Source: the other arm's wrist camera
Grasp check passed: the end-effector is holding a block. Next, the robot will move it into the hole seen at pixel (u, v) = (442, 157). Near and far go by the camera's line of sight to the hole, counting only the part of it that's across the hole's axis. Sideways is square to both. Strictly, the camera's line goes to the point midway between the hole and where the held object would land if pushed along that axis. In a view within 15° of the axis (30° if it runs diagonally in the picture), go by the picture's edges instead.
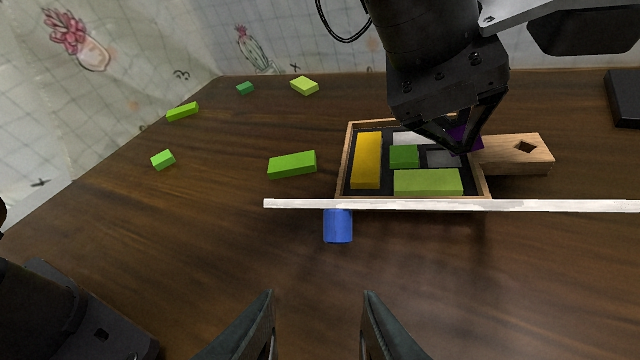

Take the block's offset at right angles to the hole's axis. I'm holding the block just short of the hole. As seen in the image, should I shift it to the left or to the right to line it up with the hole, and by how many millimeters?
To the left, 16.8 mm
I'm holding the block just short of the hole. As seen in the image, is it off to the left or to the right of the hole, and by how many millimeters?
To the right, 16.8 mm
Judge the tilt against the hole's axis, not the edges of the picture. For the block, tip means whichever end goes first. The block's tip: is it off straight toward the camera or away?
Away, by 14°.
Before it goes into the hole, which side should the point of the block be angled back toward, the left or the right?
It should be angled back toward the left.
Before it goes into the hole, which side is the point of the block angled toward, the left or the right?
It's angled toward the right.
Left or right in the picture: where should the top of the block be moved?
Right
